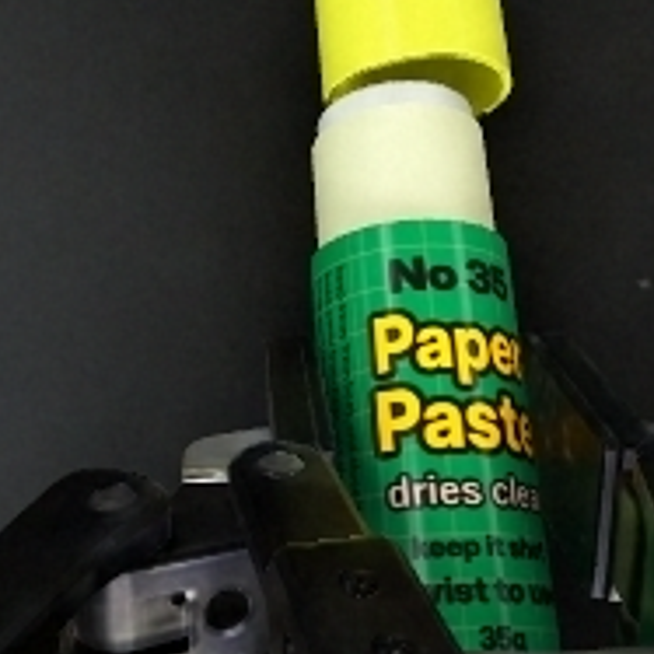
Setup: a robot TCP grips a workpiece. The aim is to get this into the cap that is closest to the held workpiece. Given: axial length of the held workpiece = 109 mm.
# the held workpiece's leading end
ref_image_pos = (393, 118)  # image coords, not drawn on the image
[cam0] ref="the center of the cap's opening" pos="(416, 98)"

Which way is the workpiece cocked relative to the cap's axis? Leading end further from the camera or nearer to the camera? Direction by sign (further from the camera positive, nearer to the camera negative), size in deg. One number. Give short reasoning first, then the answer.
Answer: If it were straight, the workpiece would be seen about 65° from end-on
It's seen about 61° from end-on
Its tail end leans 65 - 61 = 4° nearer to the camera, so its leading end points further from the camera
Answer: 4
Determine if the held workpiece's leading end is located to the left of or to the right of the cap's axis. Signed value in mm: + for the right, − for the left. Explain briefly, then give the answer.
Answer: Leading end at (393, 118), cap at (416, 98)
Gap along the axis ≈ 3.9 mm
Pushed straight in, it lands at (391, 97)
Its miss has a component of 25.3 px to the left
Scale that way ≈ 6.22 px/mm
Offset = 25.3 / 6.22 = 4.1 mm
Answer: -4.1
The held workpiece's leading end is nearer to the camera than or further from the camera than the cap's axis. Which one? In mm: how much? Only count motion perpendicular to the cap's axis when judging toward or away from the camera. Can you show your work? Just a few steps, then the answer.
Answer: Leading end at (393, 118), cap at (416, 98)
Gap along the axis ≈ 3.9 mm
Pushed straight in, it lands at (391, 97)
Its miss has a component of 4.8 px nearer to the camera
Scale that way ≈ 2.66 px/mm
Offset = 4.8 / 2.66 = 1.8 mm
Answer: nearer, 1.8 mm
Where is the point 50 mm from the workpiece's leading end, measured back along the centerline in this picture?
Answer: (422, 418)
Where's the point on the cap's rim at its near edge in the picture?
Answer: (413, 59)
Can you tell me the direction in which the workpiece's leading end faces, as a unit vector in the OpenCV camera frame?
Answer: [-0.02, -0.93, 0.37]
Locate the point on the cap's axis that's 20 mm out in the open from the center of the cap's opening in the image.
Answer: (430, 212)
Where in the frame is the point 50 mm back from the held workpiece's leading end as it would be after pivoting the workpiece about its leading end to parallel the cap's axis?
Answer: (427, 423)
